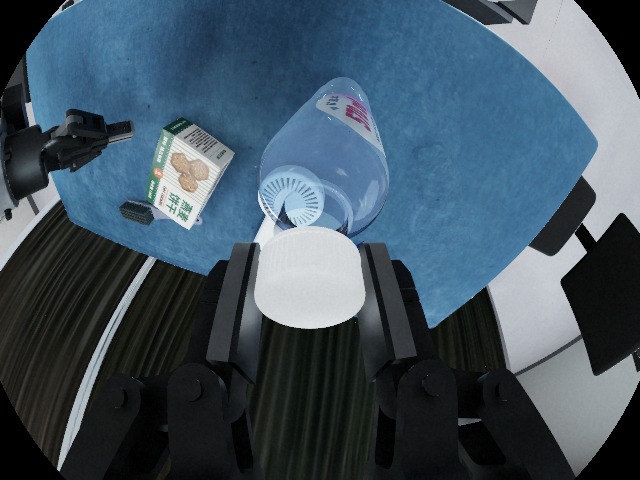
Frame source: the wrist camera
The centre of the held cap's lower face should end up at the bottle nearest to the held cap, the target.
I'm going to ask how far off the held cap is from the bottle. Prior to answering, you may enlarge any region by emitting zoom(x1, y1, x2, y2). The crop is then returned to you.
zoom(200, 140, 420, 360)
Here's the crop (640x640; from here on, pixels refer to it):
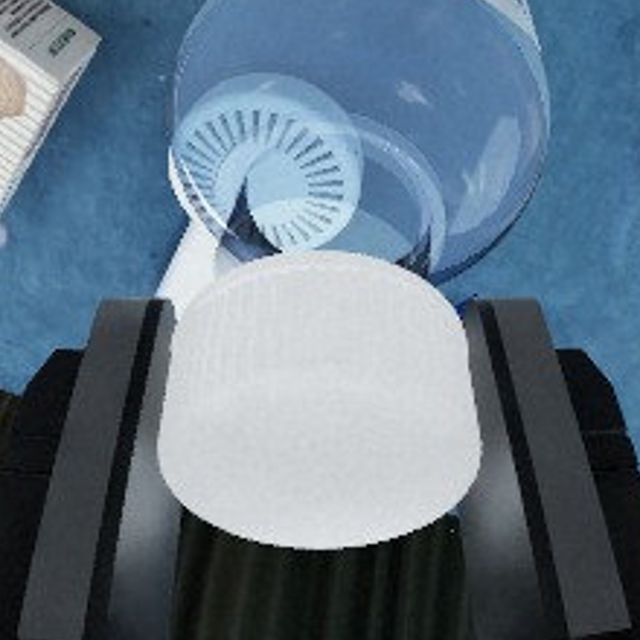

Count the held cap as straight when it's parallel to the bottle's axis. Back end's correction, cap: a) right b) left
b

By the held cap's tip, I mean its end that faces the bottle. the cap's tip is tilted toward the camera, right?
no

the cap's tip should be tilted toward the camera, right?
yes

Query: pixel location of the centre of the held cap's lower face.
(319, 363)

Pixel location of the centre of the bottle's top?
(325, 227)

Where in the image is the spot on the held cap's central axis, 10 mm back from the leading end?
(319, 439)

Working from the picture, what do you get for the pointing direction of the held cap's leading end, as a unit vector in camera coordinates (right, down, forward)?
[-0.03, -0.68, 0.73]

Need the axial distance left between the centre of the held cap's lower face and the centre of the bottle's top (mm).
22.7 mm

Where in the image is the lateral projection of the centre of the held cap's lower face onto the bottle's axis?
(294, 358)

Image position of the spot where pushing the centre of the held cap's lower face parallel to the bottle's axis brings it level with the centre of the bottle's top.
(345, 232)

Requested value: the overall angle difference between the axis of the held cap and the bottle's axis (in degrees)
9°
